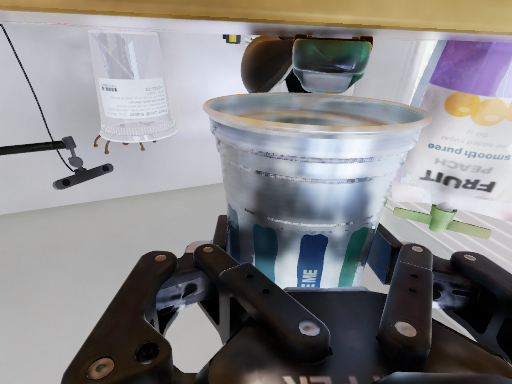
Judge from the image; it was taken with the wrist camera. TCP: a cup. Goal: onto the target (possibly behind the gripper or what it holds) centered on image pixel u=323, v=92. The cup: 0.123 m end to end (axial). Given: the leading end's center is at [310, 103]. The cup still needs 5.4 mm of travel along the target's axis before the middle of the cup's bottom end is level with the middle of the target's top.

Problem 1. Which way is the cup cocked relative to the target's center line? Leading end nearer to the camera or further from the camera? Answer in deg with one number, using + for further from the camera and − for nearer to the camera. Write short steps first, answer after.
Leading end at [310, 103]
50 mm back along its center line: [300, 201]
If it were straight, that would be at [298, 198]
The difference has a component of 2.8 px nearer to the camera
At about 0.94 px/mm, that's 2.8 / 0.94 = 3.0 mm
Its back end leans asin(3.0 / 50) = 3° that way, so its leading end points further from the camera
Answer: 3

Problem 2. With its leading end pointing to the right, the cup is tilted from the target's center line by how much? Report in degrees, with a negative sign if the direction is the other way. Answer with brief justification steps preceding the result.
Leading end at [310, 103]
50 mm back along its center line: [300, 201]
If it were straight, that would be at [298, 198]
The difference has a component of 1.9 px to the right
At about 1.9 px/mm, that's 1.9 / 1.9 = 1.0 mm
Its back end leans asin(1.0 / 50) = 1° that way, so its leading end points to the left
Answer: -1

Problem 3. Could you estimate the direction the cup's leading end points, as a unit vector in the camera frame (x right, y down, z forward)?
[0.03, -0.90, -0.43]

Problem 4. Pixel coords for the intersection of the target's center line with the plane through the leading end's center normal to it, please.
[321, 105]

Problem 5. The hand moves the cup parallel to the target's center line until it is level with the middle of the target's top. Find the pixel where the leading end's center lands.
[312, 90]
